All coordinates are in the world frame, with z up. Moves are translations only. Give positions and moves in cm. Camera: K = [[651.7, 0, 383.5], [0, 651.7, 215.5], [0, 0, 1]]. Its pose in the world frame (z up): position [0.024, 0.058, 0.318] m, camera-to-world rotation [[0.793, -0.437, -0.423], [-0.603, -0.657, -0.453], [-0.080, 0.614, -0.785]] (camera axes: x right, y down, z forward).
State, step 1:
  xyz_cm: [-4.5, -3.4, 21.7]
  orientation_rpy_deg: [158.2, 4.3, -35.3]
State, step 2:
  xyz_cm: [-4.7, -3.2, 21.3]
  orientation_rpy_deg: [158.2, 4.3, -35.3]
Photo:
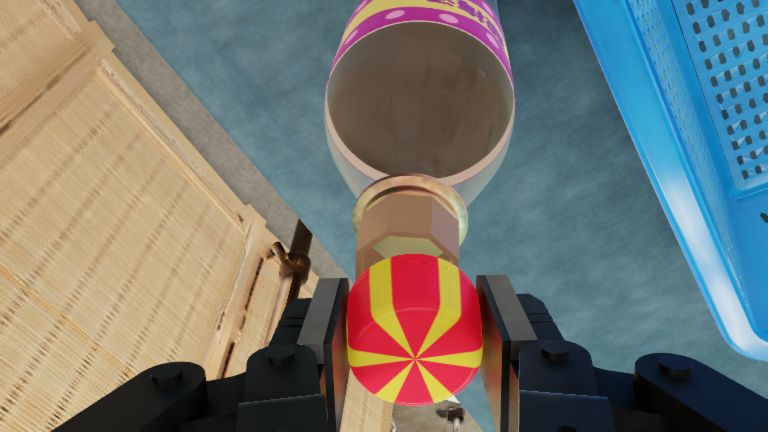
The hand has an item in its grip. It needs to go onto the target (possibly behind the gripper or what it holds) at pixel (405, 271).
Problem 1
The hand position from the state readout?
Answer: [-4.7, -3.2, 21.3]
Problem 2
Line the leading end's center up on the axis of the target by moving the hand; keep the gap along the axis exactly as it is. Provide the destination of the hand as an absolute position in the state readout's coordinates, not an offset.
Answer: [-4.4, -2.5, 21.3]
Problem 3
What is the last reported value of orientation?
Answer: [158.2, 4.3, -35.3]
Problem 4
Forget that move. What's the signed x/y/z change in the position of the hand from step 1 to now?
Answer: [-0.2, 0.2, -0.4]
